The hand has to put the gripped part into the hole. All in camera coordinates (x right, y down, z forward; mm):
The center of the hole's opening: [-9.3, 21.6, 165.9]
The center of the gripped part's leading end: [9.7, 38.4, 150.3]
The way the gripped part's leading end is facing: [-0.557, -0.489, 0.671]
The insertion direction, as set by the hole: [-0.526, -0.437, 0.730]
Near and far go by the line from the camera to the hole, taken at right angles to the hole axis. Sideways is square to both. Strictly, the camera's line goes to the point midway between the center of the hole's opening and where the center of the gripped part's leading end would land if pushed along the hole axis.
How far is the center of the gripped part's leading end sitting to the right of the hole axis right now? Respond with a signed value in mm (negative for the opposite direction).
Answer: +1
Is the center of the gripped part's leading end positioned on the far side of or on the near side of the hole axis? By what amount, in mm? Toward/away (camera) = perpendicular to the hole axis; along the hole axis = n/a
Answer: 8 mm to the far side
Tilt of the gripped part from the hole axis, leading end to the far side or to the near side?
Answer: near side
